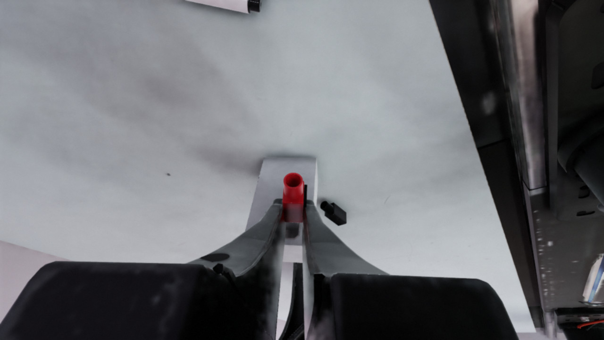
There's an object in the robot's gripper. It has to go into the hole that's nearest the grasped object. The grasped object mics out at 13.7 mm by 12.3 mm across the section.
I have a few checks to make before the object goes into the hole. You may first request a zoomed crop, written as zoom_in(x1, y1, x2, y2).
zoom_in(250, 160, 350, 260)
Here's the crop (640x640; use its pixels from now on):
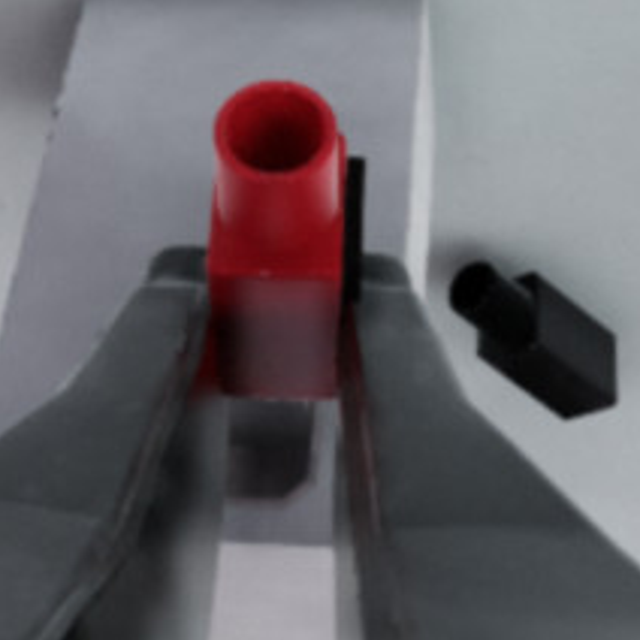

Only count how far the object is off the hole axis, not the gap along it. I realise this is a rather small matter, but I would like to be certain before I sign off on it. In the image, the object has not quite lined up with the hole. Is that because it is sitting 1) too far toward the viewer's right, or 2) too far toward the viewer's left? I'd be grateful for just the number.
1

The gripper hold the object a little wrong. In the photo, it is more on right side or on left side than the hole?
Right side

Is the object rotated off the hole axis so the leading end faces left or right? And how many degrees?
4 deg left

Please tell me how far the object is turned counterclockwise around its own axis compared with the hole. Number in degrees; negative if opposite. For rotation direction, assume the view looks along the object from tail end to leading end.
+3

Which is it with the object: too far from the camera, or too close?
Too close to the camera, 3 mm.

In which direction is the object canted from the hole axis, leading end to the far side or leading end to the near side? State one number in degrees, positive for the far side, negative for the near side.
+5

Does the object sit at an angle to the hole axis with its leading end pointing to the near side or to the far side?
Far side
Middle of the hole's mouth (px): [246, 427]
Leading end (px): [291, 330]
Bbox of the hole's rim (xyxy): [169, 359, 319, 500]
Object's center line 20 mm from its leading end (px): [288, 219]
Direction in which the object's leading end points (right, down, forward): [-0.01, 0.58, 0.81]

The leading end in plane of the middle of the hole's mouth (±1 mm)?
No
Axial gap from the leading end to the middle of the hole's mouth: 21 mm
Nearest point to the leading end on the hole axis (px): [216, 321]
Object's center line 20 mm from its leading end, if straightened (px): [265, 205]
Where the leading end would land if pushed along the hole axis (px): [314, 436]
